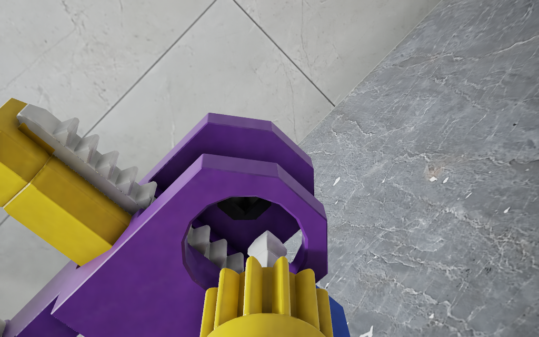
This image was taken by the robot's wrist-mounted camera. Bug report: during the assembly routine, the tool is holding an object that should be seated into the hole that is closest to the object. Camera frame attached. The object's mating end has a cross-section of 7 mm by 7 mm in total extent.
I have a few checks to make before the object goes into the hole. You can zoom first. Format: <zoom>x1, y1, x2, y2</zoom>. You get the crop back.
<zoom>150, 117, 370, 337</zoom>
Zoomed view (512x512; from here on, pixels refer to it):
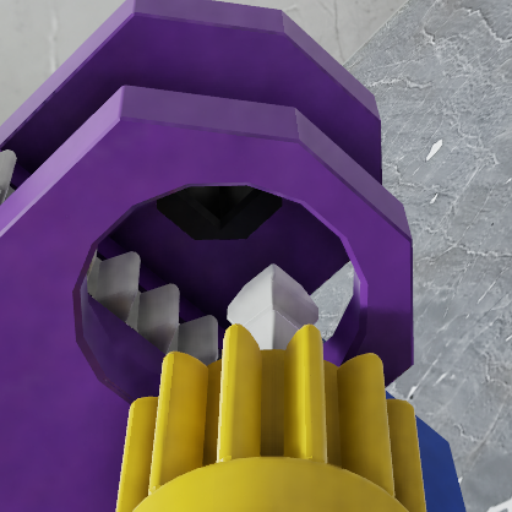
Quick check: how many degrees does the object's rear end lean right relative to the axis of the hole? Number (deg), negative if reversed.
-3
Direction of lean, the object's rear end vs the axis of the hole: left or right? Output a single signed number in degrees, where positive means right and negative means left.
-3
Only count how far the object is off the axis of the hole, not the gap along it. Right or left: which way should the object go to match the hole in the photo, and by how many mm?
Left, 5.5 mm
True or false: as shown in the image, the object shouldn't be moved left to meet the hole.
False
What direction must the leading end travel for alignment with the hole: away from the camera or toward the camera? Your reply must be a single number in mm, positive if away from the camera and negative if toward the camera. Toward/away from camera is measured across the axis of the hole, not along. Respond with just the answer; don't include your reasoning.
-2.3
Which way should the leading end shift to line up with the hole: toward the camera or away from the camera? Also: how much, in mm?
toward, 2.3 mm
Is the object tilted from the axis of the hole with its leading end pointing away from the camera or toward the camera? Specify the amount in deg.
toward, 5 degrees
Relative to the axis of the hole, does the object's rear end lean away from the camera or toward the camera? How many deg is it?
away, 5 degrees
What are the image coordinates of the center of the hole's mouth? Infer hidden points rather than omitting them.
(218, 183)
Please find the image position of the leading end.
(273, 285)
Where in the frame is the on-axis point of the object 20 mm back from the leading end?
(272, 414)
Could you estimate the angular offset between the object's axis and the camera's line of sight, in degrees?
37 degrees
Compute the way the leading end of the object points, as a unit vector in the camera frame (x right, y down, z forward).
[0.00, -0.51, 0.86]
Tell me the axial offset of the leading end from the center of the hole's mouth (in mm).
19.6 mm
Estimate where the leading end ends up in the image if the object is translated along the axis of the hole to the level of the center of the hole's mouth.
(265, 198)
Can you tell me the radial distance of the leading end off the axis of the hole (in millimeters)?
5.9 mm
